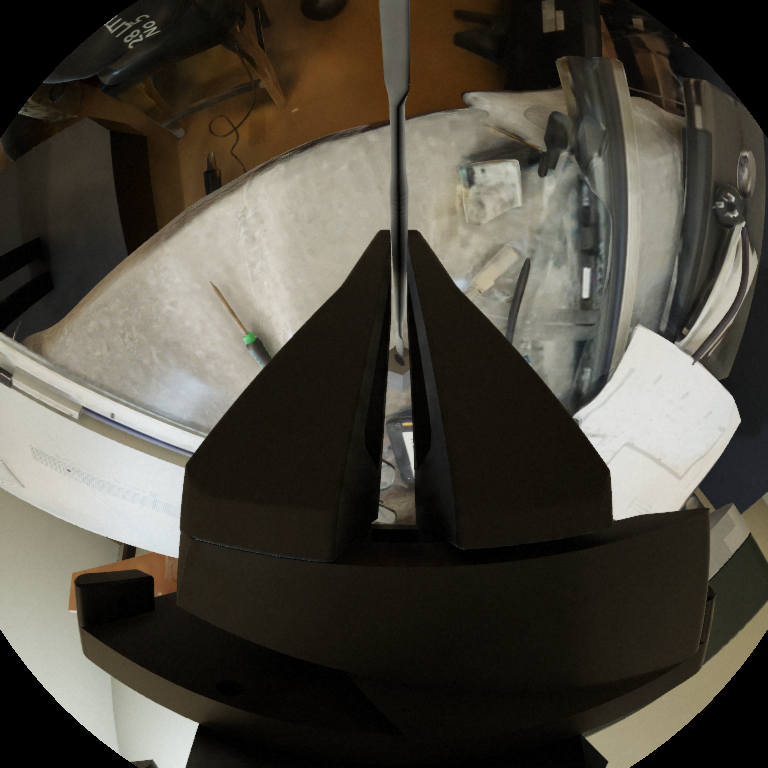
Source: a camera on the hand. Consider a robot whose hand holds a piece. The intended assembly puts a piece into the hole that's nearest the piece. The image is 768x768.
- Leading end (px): (399, 353)
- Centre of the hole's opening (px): (399, 359)
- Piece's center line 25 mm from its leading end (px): (399, 339)
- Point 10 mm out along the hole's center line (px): (399, 353)
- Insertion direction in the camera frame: [0.05, 0.27, 0.96]
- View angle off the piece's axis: 17°
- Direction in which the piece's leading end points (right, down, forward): [0.05, 0.20, 0.98]
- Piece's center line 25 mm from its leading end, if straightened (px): (399, 335)
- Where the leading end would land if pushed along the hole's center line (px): (399, 353)

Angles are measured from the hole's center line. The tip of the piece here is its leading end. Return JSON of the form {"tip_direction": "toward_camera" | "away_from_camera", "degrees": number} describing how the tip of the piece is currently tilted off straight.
{"tip_direction": "away_from_camera", "degrees": 4}

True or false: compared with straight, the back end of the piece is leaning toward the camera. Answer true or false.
true

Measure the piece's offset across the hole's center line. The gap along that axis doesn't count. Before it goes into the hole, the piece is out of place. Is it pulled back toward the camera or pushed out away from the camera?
Pushed out

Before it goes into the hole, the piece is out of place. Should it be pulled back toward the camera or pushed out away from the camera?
Pulled back
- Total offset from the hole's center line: 3.6 mm
